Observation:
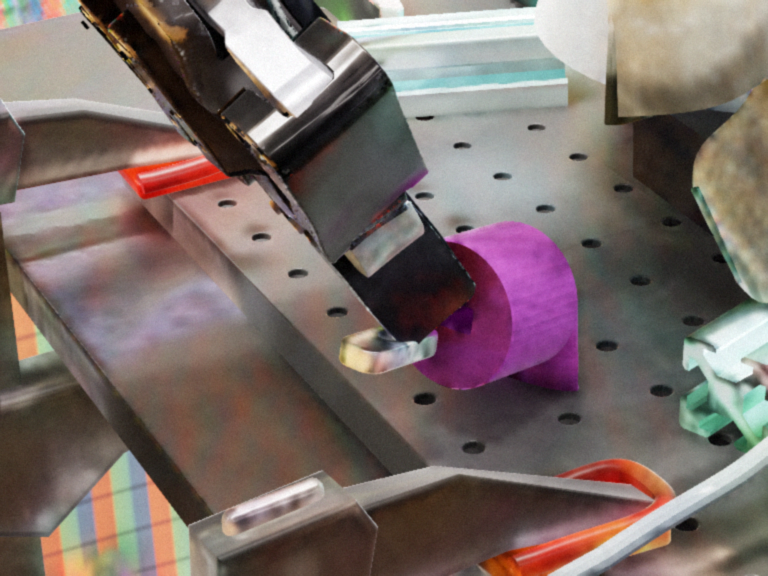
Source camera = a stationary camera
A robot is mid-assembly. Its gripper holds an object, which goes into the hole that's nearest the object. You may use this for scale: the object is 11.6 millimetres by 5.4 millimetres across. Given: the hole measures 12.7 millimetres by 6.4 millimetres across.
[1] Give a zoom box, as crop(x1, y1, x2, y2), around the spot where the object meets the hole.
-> crop(320, 220, 540, 440)
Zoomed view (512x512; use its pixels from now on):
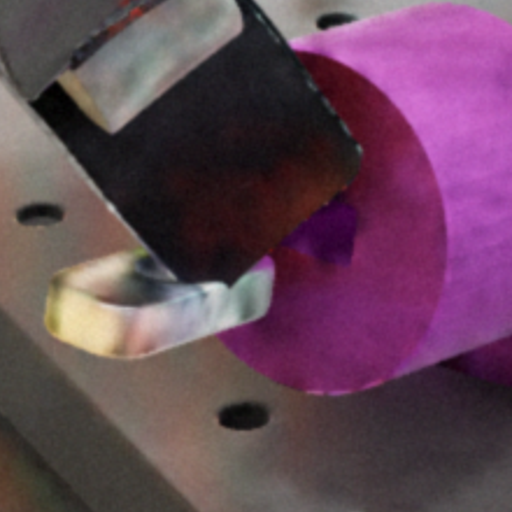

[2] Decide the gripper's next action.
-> Move the object 2.5 mm toward the top of the picture and 0.8 mm toward the viewer. Then push it straight in.

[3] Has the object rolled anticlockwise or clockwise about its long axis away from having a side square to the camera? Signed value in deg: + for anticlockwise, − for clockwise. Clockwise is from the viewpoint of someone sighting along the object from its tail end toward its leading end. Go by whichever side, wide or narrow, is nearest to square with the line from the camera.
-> -32.4
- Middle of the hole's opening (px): [303, 221]
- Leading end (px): [241, 268]
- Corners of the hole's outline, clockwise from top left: [256, 174], [358, 208], [350, 269], [249, 234]
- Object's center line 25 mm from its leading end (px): [81, 320]
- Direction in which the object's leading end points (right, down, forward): [0.62, -0.18, 0.76]
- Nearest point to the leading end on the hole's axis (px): [239, 242]
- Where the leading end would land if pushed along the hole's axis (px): [305, 247]
